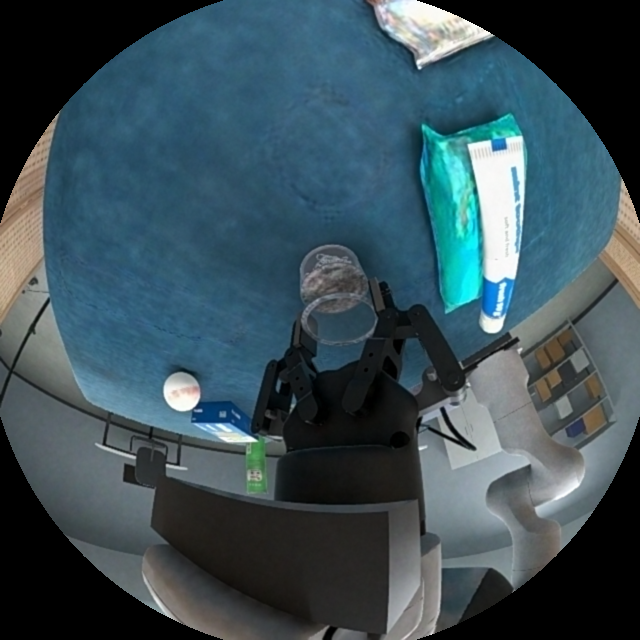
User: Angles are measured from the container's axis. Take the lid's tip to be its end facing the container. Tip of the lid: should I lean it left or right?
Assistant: Left.
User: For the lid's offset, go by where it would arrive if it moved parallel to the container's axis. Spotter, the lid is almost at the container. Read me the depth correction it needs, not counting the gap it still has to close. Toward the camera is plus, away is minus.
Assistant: +3.0 mm
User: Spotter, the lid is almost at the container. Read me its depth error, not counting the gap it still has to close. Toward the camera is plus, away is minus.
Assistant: -3.0 mm
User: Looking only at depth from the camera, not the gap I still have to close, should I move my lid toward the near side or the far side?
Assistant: Toward the near side.
